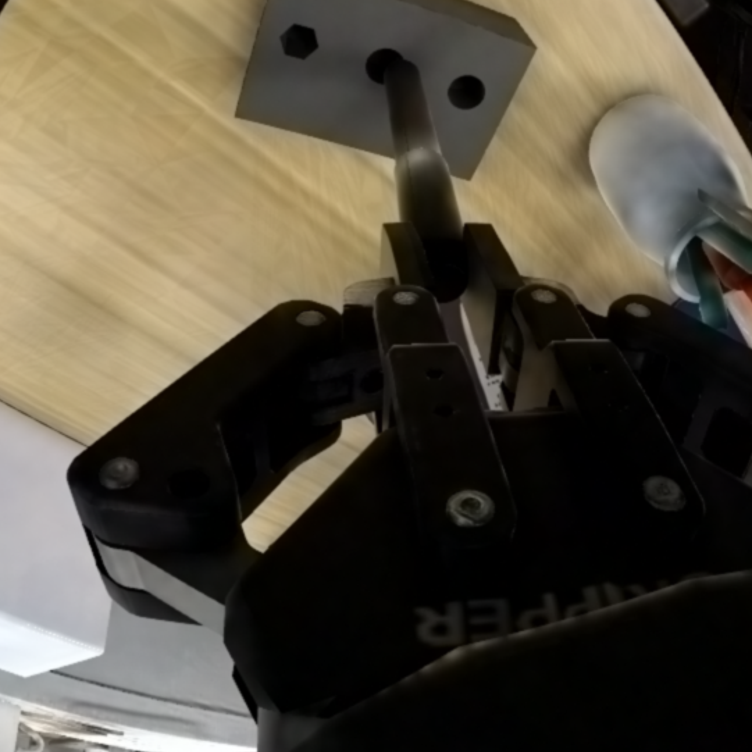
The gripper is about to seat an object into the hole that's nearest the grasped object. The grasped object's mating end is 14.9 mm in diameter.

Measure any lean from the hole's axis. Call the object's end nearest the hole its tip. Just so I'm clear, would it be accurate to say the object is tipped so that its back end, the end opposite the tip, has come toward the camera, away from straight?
Yes
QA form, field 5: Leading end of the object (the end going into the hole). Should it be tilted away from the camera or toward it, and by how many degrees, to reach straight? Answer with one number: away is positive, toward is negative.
-2°
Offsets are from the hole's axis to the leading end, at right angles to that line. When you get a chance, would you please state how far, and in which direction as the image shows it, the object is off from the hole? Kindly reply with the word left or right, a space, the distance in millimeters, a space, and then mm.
right 5.7 mm
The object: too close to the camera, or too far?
Too far
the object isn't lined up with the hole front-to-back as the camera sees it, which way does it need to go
forward, toward the camera
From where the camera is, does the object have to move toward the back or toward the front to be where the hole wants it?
front
